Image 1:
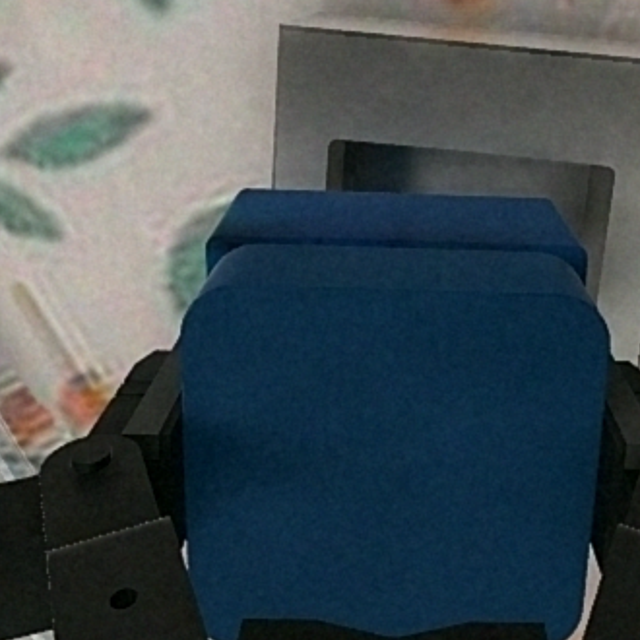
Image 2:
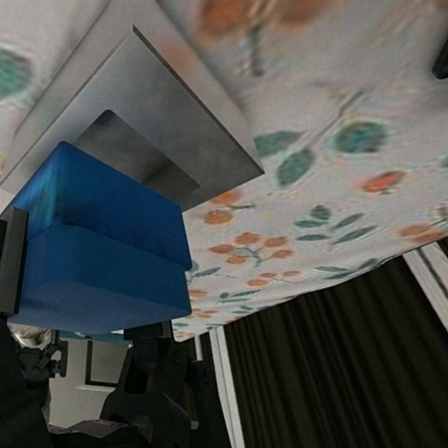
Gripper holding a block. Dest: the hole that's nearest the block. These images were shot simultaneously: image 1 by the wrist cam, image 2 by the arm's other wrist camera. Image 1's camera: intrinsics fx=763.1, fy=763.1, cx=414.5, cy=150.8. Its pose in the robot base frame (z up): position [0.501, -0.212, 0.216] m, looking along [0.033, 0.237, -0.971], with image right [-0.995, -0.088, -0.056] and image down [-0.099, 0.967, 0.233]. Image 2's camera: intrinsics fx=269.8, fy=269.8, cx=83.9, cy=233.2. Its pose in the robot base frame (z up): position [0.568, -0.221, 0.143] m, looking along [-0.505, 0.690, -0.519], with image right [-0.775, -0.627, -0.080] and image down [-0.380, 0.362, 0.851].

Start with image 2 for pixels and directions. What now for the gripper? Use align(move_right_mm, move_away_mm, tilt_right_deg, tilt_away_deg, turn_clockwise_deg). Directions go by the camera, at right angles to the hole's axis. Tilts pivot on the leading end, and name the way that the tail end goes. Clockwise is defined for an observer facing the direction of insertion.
align(12.9, 5.6, -4, -2, 3)
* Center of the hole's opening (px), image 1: (458, 284)
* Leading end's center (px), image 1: (392, 334)
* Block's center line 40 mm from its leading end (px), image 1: (389, 447)
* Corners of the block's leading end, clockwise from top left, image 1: (238, 186), (554, 195), (532, 469), (242, 462)
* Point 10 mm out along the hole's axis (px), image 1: (458, 302)
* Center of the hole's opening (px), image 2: (111, 187)
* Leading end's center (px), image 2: (84, 211)
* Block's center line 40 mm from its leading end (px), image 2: (82, 294)
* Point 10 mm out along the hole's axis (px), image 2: (110, 202)
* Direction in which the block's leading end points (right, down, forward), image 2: [0.01, -0.87, 0.49]
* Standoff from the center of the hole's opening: 21 mm
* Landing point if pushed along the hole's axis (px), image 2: (87, 178)
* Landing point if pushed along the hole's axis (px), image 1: (400, 293)

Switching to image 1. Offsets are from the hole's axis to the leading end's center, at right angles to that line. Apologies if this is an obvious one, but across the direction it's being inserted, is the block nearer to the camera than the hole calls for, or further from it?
further

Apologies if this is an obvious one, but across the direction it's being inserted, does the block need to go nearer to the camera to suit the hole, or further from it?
nearer
